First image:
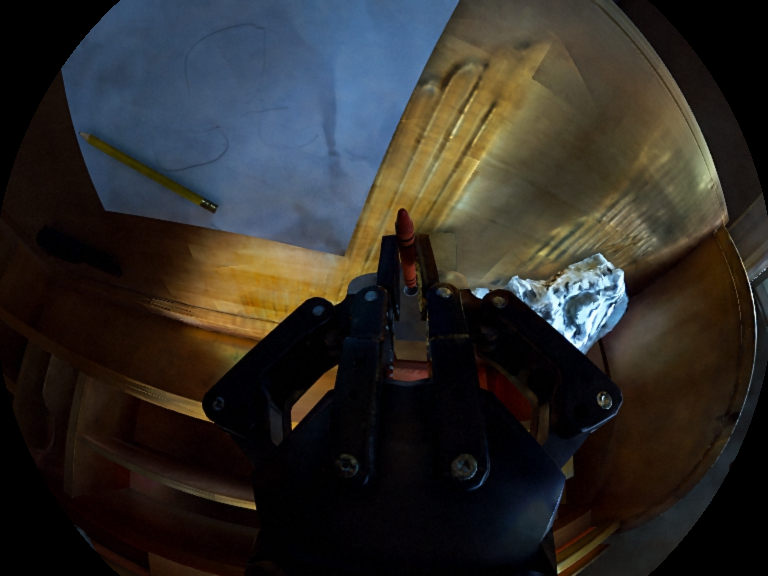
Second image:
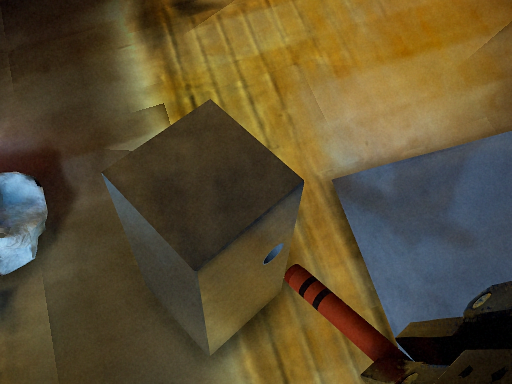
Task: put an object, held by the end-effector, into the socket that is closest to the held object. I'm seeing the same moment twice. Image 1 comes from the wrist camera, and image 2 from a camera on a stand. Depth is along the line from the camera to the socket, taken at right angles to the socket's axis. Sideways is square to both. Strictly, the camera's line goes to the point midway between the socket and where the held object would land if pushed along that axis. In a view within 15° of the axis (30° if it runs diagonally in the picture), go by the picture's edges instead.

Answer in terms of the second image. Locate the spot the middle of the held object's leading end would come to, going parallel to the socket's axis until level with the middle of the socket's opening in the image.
(272, 254)
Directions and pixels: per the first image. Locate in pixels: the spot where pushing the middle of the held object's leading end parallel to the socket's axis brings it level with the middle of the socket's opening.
(411, 290)
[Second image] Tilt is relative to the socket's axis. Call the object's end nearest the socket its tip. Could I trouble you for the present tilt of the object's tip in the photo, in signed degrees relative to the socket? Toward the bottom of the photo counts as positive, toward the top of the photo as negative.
+2°
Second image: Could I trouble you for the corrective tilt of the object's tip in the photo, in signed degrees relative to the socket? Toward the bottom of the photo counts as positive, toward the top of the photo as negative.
-2°
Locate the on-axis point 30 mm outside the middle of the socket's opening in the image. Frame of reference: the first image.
(408, 263)
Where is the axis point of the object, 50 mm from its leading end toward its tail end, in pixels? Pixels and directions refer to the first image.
(407, 250)
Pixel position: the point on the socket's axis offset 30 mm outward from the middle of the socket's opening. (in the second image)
(336, 314)
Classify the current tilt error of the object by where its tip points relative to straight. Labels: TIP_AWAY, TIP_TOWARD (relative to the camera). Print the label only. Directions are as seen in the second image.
TIP_AWAY
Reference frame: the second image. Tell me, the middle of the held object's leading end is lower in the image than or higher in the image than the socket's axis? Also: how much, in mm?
lower, 0.1 mm
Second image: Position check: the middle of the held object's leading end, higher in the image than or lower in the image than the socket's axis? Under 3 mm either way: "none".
none
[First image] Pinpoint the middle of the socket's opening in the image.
(411, 289)
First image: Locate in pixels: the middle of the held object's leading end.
(410, 282)
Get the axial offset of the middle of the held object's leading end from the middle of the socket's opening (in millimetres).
9.1 mm
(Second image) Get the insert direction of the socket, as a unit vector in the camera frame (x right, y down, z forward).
[-0.69, -0.63, 0.35]
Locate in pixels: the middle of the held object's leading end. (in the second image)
(291, 271)
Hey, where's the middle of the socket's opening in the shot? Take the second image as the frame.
(273, 254)
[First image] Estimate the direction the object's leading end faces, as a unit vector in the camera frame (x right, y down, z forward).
[0.13, 0.30, 0.94]
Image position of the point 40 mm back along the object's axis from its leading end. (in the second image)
(381, 350)
